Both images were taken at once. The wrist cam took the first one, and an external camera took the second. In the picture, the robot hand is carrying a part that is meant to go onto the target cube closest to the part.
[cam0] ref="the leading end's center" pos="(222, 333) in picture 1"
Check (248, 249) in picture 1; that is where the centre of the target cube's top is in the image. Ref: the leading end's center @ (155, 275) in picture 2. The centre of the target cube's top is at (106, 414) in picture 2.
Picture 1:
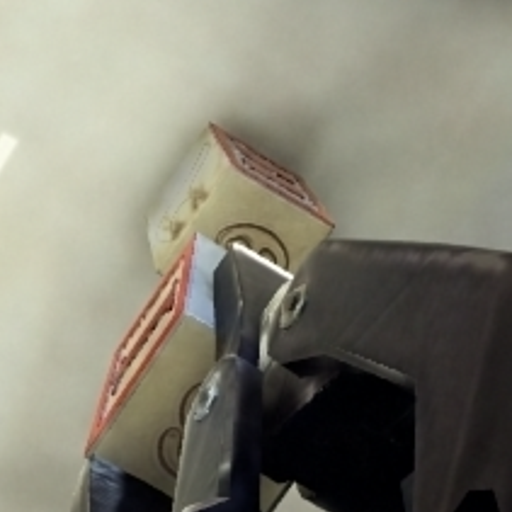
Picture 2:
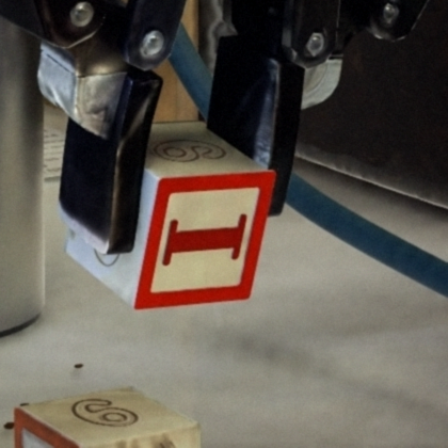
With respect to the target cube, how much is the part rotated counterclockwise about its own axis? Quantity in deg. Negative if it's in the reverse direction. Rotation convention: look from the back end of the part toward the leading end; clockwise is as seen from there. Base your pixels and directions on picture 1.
+1
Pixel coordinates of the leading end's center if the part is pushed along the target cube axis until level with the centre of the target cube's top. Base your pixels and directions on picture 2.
(154, 421)
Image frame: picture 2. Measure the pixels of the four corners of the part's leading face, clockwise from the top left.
(61, 251), (175, 243), (251, 300), (133, 310)
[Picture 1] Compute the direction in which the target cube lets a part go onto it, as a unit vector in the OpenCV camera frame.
[-0.21, -0.21, 0.96]
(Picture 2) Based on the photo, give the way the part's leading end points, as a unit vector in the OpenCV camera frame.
[-0.15, 0.93, 0.33]
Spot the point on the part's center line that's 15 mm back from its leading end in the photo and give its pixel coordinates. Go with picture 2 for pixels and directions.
(167, 211)
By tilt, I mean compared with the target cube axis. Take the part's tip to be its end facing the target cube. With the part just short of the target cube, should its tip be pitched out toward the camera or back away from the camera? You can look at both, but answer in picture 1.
Out toward the camera
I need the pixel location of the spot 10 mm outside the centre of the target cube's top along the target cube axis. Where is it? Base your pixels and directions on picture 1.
(257, 269)
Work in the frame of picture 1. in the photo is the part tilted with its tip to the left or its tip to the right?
right
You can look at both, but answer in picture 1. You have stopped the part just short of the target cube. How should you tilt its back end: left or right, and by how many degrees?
Right, 10°
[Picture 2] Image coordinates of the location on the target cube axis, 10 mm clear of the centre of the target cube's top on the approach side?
(106, 371)
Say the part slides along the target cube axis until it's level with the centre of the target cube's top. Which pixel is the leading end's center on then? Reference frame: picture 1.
(198, 255)
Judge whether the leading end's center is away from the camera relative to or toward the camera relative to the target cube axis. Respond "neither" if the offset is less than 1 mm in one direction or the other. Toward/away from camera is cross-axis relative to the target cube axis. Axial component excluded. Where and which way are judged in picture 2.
toward
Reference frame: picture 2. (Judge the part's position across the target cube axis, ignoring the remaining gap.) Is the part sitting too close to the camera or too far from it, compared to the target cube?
Too close
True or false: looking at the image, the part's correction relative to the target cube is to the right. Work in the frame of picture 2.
False
